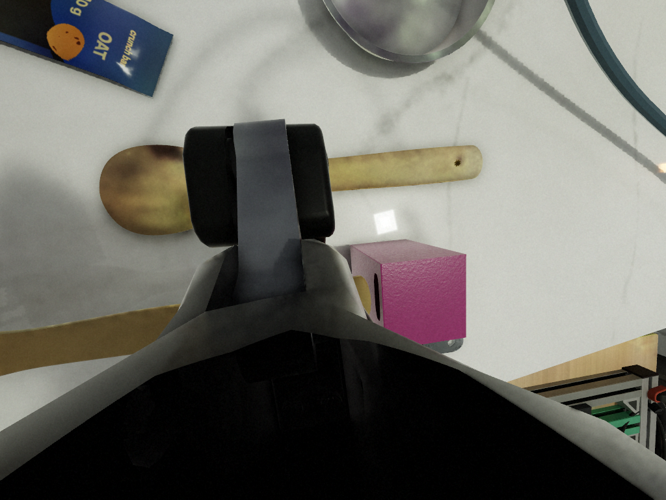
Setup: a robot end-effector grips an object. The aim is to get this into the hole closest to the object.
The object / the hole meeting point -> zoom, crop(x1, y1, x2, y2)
crop(340, 260, 440, 360)
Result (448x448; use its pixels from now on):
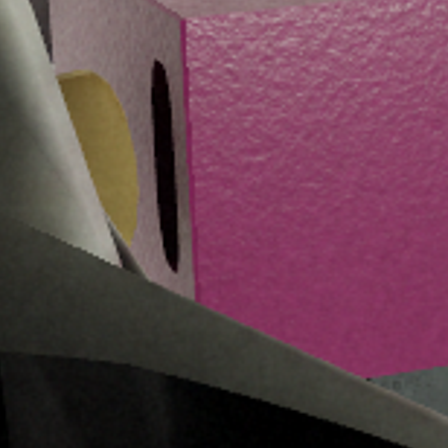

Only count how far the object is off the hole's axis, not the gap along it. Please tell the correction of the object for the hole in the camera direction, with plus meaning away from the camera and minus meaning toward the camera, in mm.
+3.3 mm
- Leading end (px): (131, 165)
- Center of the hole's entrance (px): (164, 166)
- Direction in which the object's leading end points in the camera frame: [0.99, -0.13, 0.09]
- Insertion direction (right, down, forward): [0.99, -0.10, 0.12]

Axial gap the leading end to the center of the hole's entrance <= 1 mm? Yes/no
No
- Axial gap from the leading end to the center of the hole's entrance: 5.0 mm
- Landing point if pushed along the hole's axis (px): (170, 160)
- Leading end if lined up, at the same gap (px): (126, 171)
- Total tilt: 2°
